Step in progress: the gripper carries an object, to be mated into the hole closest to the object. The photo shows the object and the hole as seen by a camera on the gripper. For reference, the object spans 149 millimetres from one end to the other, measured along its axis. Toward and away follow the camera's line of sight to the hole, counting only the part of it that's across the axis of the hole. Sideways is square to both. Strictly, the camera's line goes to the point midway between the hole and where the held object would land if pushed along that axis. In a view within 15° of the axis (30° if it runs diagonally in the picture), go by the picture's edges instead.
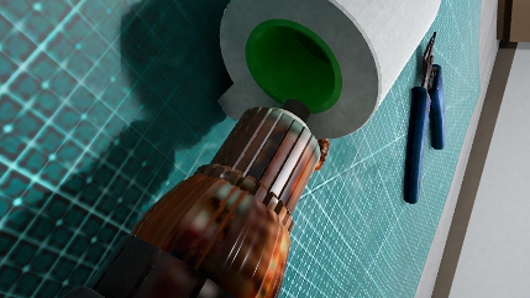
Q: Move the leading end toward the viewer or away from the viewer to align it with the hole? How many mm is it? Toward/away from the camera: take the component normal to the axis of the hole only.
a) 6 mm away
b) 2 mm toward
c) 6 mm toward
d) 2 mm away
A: c
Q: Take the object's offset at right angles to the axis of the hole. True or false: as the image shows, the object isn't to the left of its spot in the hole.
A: True
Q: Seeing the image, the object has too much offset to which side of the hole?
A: The right
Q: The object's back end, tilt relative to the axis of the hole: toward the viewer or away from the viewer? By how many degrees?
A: 4.8° away
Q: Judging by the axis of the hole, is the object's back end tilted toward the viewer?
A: no
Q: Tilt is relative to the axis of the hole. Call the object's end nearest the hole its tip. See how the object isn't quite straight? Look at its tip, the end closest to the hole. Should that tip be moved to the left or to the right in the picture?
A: Right
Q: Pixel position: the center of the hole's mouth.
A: (290, 70)
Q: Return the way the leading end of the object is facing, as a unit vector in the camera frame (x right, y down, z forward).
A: [0.49, -0.73, 0.48]
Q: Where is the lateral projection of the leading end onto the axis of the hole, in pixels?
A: (287, 73)
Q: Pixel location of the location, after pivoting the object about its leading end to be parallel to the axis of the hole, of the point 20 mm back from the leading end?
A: (248, 166)
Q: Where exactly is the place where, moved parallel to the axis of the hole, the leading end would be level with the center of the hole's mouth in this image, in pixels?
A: (299, 105)
